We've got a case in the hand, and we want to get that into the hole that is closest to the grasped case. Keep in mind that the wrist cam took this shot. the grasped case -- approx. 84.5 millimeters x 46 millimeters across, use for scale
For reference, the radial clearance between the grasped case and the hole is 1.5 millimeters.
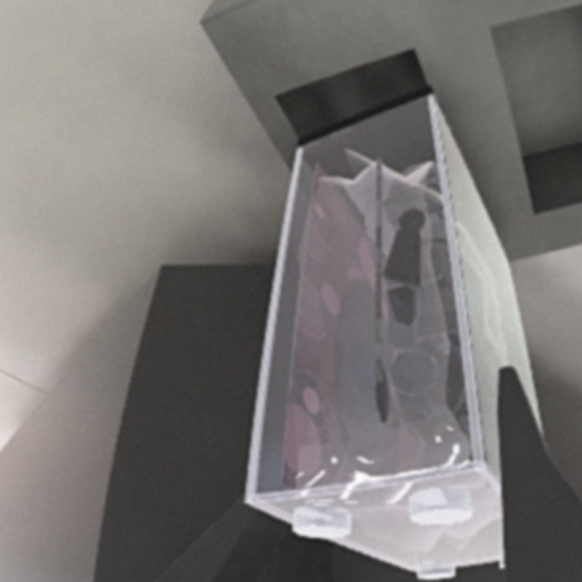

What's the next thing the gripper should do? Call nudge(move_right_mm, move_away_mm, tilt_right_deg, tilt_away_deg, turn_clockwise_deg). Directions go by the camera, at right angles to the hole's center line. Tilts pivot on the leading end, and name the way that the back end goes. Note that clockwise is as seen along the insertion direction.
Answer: nudge(-9.2, -5.3, 0, 2, 5)

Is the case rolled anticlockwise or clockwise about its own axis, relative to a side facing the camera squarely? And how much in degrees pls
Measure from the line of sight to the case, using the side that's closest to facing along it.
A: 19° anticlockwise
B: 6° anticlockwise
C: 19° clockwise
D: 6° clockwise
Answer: A

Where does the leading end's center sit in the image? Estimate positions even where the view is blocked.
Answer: (415, 203)

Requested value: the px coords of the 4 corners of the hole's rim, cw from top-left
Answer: (274, 96), (414, 48), (477, 229), (368, 257)

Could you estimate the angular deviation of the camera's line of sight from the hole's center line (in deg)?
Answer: 39

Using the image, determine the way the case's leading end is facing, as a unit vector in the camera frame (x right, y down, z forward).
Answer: [-0.02, -0.73, 0.68]

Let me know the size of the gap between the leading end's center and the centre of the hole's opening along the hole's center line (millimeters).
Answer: 14

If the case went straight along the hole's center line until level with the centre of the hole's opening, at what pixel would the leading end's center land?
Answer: (412, 177)
